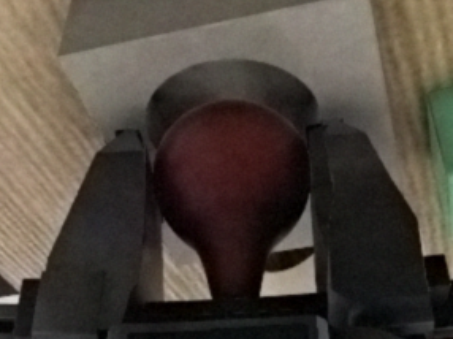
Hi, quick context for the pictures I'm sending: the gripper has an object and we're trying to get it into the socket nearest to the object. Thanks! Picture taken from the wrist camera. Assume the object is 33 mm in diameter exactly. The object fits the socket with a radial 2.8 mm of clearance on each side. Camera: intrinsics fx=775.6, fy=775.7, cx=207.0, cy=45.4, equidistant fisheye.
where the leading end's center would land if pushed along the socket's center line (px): [231, 129]
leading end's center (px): [231, 146]
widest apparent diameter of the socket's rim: 176 px
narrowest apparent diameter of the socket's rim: 120 px
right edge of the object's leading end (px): [299, 144]
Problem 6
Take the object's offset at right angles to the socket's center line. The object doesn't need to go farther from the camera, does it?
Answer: No, it doesn't.
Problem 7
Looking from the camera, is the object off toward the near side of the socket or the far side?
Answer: Far side
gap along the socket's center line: 4.9 mm
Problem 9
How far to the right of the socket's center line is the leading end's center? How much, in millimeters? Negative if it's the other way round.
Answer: -0.3
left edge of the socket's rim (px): [144, 124]
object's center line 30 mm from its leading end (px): [234, 257]
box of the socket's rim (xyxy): [144, 58, 320, 179]
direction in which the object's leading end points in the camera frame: [0.00, -0.61, 0.79]
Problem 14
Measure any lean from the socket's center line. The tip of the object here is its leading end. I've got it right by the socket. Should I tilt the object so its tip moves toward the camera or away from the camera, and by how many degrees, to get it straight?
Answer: Tip toward the camera, 3°
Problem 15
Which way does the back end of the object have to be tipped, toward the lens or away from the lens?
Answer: Away from the lens
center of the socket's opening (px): [232, 124]
